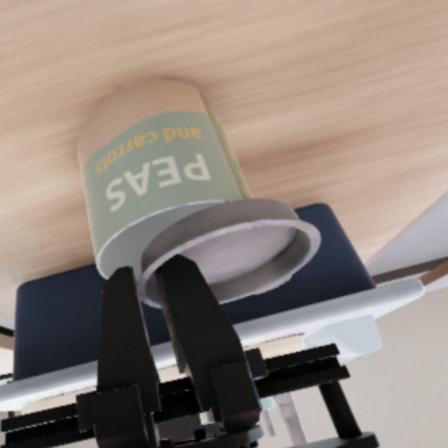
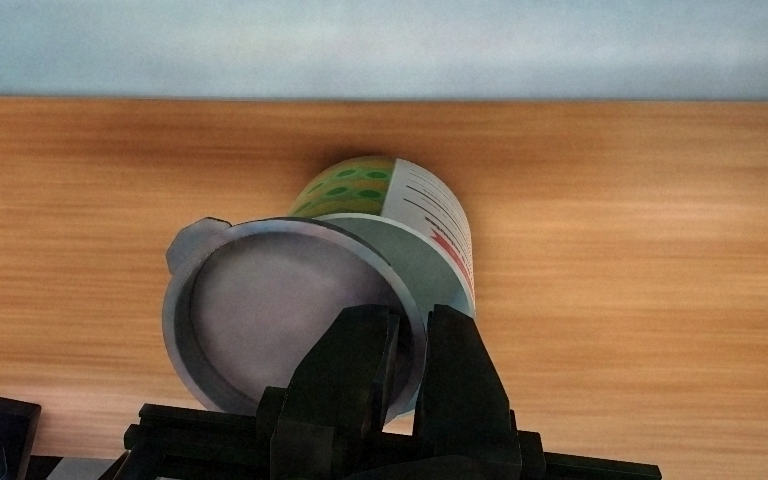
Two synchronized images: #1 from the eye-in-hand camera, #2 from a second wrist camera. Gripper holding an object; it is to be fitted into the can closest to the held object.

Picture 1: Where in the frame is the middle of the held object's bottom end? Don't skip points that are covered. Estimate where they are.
(217, 250)
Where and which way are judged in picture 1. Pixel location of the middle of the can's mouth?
(180, 252)
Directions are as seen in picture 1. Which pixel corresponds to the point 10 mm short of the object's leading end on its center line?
(225, 273)
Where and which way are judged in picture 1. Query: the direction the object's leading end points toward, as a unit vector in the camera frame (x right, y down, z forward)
[-0.21, -0.87, 0.45]
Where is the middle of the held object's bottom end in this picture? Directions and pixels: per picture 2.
(301, 321)
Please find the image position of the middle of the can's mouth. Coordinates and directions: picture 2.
(355, 324)
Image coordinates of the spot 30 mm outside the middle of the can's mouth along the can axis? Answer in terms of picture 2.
(336, 391)
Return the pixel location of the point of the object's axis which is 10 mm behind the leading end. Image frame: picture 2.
(293, 342)
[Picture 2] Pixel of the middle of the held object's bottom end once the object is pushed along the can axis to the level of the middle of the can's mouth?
(303, 316)
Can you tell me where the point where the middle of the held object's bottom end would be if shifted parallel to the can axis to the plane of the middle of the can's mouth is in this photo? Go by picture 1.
(215, 245)
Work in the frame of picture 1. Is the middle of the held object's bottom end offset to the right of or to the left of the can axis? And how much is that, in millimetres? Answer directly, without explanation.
right, 13.6 mm
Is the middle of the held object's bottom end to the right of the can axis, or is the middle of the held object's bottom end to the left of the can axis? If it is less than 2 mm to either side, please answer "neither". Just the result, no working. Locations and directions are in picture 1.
right
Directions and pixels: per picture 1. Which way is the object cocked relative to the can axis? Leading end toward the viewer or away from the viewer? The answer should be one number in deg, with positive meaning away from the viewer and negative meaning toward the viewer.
2.4
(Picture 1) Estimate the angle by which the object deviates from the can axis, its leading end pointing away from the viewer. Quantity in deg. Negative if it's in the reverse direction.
2.4
